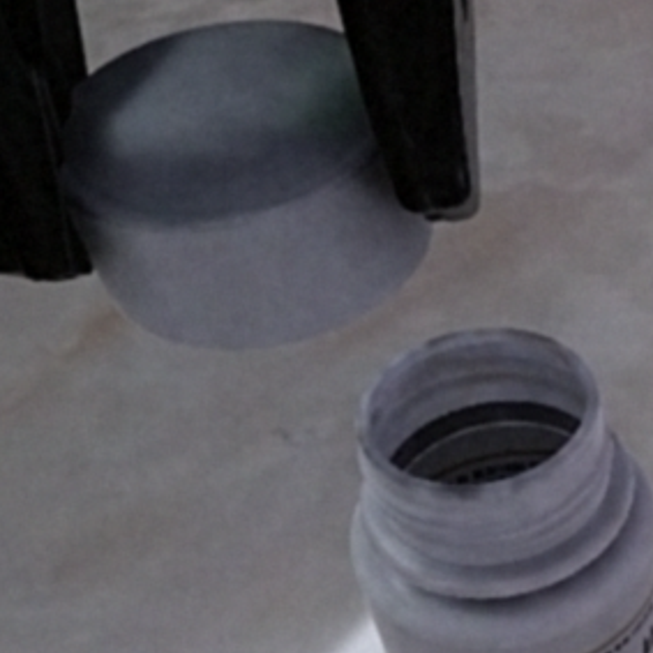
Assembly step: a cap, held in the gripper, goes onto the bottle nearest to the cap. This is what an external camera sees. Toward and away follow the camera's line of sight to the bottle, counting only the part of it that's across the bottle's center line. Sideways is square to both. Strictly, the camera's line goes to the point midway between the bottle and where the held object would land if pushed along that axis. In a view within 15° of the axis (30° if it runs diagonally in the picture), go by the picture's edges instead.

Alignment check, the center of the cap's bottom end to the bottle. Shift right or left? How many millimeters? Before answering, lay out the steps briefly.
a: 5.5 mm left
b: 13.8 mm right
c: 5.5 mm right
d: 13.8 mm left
Bottom at (272, 238), bottle at (478, 404)
Gap along the axis ≈ 20.7 mm
Pushed straight on, it lands at (333, 409)
Its miss has a component of 140.6 px left
Scale that way ≈ 10.2 px/mm
Offset = 140.6 / 10.2 = 13.8 mm
=> b
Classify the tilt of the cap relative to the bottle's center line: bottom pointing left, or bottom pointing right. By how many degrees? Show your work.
Bottom at (272, 238)
10 mm back along its center line: (235, 142)
If it were straight, that would be at (236, 137)
The difference has a component of 2.7 px left
At about 12.69 px/mm, that's 2.7 / 12.69 = 0.2 mm
Its top leans asin(0.2 / 10) = 1° that way, so its bottom points right
=> Right, 1°
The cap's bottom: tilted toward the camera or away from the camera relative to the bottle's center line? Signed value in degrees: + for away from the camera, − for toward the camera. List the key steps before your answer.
If it were straight, the cap would be seen about 56° from end-on
It's seen about 54° from end-on
Its top leans 56 - 54 = 2° toward the camera, so its bottom points away from the camera
=> +2
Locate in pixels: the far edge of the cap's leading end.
(250, 146)
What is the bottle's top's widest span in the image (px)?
244 px
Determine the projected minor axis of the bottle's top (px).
162 px
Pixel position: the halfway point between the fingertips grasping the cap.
(240, 227)
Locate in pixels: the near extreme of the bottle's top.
(506, 487)
